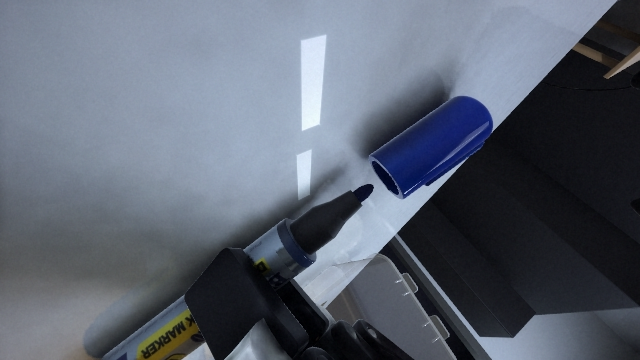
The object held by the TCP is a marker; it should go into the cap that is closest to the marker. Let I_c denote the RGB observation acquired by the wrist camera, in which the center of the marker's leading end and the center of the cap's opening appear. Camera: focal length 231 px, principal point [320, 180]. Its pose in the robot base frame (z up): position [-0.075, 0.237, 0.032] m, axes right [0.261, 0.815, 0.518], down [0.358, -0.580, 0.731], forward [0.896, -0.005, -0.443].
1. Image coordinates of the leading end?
[373, 185]
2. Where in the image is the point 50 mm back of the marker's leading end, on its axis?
[259, 270]
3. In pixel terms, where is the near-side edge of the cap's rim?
[389, 174]
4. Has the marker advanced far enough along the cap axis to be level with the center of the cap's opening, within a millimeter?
no
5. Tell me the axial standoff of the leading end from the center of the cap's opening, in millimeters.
3.9 mm
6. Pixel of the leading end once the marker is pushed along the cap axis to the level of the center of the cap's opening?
[382, 178]
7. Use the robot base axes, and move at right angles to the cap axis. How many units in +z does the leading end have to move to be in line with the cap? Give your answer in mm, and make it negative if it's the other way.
+1.2
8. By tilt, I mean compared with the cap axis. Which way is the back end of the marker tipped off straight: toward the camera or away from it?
The back end is tipped away from the camera.
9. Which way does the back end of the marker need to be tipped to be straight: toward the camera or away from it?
The back end needs to be tipped toward the camera.
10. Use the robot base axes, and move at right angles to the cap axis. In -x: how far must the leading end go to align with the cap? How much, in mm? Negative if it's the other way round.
+2.9
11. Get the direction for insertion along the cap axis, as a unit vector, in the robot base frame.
[0.00, 1.00, 0.00]
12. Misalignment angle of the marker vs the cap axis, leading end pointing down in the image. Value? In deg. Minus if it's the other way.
-1
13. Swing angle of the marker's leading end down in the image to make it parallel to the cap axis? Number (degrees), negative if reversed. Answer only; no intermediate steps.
+1
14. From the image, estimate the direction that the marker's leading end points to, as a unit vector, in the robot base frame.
[-0.08, 1.00, 0.00]
